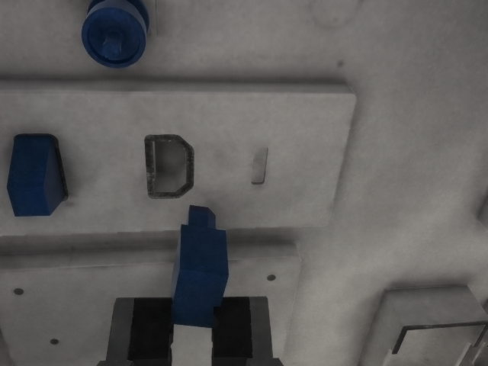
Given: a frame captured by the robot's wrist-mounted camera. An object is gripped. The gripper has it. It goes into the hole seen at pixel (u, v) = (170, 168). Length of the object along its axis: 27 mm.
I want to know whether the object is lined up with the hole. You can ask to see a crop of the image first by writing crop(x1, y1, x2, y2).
crop(90, 106, 350, 366)
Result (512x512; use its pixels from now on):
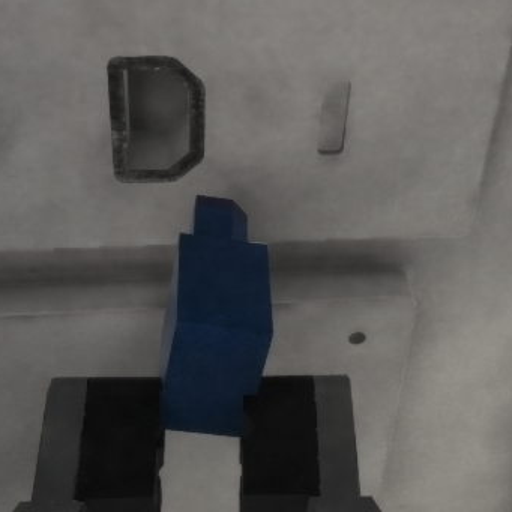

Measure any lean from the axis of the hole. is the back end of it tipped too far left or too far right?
left

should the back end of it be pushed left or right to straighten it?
right

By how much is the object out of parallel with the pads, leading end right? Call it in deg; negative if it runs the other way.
1

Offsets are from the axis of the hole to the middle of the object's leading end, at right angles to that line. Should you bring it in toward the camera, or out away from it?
In toward the camera

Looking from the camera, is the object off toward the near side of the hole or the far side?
Far side
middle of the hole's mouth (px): (157, 122)
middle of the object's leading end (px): (214, 242)
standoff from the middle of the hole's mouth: 13.2 mm
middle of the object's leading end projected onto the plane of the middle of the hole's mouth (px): (210, 189)
